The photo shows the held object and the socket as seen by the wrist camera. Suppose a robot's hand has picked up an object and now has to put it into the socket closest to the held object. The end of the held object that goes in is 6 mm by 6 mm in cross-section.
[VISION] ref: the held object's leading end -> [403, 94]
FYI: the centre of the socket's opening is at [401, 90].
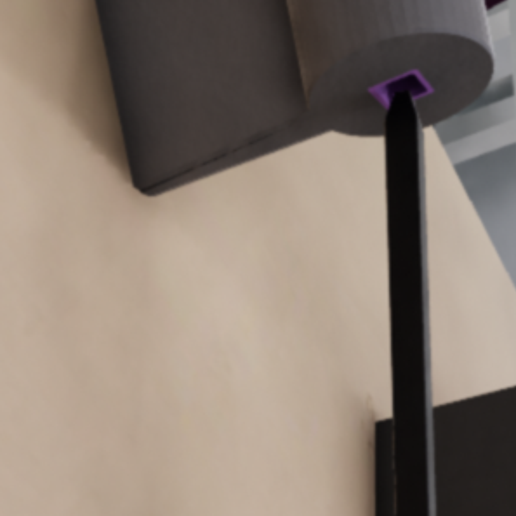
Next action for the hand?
Tilt the object's back end 9 degrees to the right and 5 degrees away from the viewer, pivoting on its leading end. Twist it 9 degrees anticlockwise, as seen from its back end. Then slide it straight in.

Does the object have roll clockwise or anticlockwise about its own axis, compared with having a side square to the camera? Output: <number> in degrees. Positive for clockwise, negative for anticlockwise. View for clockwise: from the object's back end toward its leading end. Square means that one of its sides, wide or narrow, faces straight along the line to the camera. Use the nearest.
-13
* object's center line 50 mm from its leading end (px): [411, 373]

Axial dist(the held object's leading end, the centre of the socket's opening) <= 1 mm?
yes
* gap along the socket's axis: 0.6 mm
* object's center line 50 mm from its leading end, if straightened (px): [456, 373]
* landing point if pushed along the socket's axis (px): [402, 90]
